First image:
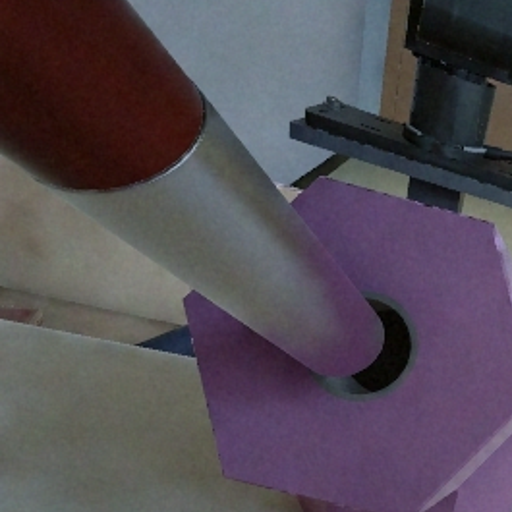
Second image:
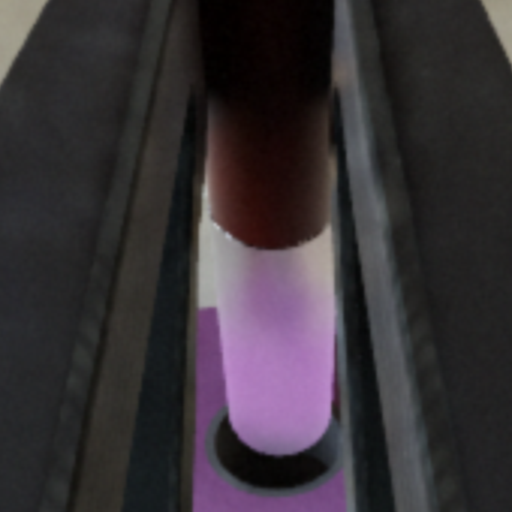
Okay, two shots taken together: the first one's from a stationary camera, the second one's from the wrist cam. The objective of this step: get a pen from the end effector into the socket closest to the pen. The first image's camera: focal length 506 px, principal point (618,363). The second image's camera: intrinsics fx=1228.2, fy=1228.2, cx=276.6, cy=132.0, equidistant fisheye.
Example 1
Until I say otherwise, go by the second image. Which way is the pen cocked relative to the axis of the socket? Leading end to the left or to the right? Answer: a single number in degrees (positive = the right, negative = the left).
0
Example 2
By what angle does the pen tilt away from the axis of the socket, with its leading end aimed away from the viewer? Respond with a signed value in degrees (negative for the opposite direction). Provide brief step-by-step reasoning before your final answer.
Leading end at (280,412)
50 mm back along its center line: (271,129)
If it were straight, that would be at (260,29)
The difference has a component of 82.7 px toward the viewer
At about 6.39 px/mm, that's 82.7 / 6.39 = 12.9 mm
Its tail end leans asin(12.9 / 50) = 15° that way, so its leading end points away from the viewer
Answer: 15
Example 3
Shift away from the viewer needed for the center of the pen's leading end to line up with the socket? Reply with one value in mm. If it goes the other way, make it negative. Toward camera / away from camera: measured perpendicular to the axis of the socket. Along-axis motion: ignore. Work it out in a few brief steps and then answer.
The second image: leading end at (280,412), socket at (278,439)
The first image: leading end at (343,339), socket at (361,345)
Let g be the gap along the axis, d the offset away from the second image's camera, and s the offset to the right in the second image
s ≈ 0.4 mm
In the second image it looks 3.2 mm out along the axis: 0.65 g + 0.76 d = 3.2
In the first image it looks -0.3 mm across the axis (down is positive): 1.0 d - 0.1 s = -0.3
Solving: g = 5.2 mm, d = -0.3 mm
Answer: 0.3
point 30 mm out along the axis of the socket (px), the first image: (220,314)
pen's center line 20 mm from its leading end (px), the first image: (272,273)
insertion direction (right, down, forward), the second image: [0.04, 0.82, 0.58]
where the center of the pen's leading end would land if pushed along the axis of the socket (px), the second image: (281,441)
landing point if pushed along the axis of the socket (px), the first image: (359,343)
